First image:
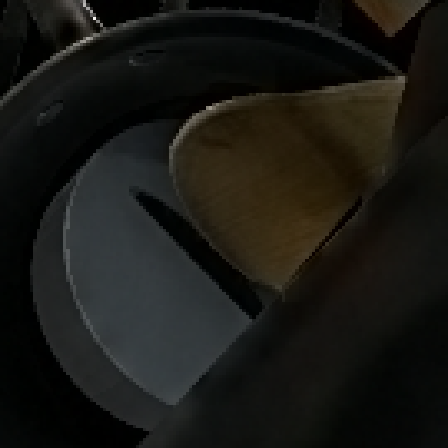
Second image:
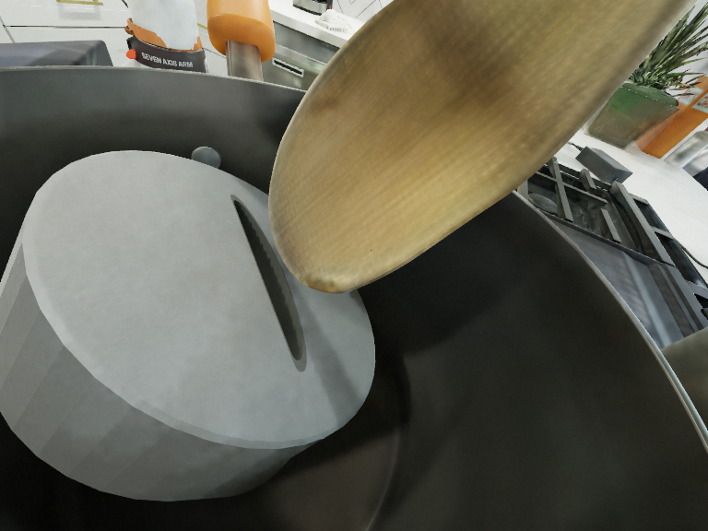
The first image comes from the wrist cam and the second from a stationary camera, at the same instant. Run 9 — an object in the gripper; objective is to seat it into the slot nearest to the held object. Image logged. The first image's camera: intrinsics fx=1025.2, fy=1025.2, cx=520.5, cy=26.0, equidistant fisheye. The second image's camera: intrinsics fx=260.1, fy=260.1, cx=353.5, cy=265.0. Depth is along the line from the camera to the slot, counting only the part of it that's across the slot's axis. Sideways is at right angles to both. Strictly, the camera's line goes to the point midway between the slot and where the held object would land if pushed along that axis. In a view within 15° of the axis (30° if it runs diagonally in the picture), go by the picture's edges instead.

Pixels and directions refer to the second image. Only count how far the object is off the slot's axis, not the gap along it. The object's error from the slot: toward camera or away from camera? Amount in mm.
Away from camera, 7.1 mm.

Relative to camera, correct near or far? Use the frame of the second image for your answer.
Near

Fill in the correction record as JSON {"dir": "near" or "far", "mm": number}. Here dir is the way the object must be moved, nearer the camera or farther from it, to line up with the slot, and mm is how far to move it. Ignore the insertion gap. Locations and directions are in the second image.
{"dir": "near", "mm": 7.1}

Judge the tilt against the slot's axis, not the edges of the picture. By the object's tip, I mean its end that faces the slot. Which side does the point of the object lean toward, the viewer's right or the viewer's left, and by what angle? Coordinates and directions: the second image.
The viewer's left, 4°

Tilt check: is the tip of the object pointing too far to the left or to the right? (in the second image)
left

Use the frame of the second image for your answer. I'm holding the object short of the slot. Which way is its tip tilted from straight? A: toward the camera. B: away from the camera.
B

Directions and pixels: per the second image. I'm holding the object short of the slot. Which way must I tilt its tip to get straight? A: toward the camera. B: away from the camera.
A

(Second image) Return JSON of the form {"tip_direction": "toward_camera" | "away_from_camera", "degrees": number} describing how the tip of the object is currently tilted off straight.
{"tip_direction": "away_from_camera", "degrees": 7}

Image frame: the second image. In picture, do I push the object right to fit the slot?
Yes

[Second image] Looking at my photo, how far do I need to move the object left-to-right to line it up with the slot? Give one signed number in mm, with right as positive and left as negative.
+3.9 mm
